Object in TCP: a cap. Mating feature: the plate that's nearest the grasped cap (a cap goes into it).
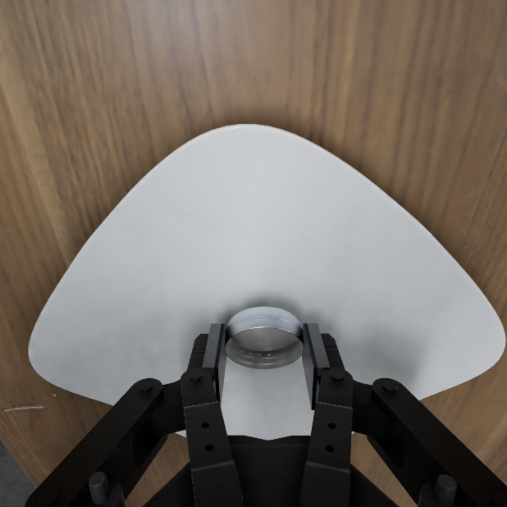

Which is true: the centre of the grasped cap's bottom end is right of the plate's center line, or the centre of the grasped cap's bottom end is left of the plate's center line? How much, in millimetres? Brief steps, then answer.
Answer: Leading end at [263, 327], plate at [261, 344]
Gap along the axis ≈ 7.2 mm
Pushed straight in, it lands at [263, 317]
Its miss has a component of 2.3 px right
Scale that way ≈ 1.86 px/mm
Offset = 2.3 / 1.86 = 1.2 mm
Answer: Right, 1.2 mm
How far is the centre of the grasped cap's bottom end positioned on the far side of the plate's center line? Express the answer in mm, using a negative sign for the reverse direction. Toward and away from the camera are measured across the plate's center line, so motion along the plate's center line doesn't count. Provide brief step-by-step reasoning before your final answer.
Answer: Leading end at [263, 327], plate at [261, 344]
Gap along the axis ≈ 7.2 mm
Pushed straight in, it lands at [263, 317]
Its miss has a component of 26.6 px towards the camera
Scale that way ≈ 1.27 px/mm
Offset = 26.6 / 1.27 = 20.9 mm
Answer: -20.9
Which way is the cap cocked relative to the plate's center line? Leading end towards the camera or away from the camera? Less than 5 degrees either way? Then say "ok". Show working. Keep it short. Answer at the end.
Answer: If it were straight, the cap would be seen about 47° from end-on
It's seen about 56° from end-on
Its back end leans 56 - 47 = 9° away from the camera, so its leading end points towards the camera
Answer: Towards
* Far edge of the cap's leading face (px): [263, 347]
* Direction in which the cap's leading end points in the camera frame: [0.02, -0.73, 0.69]
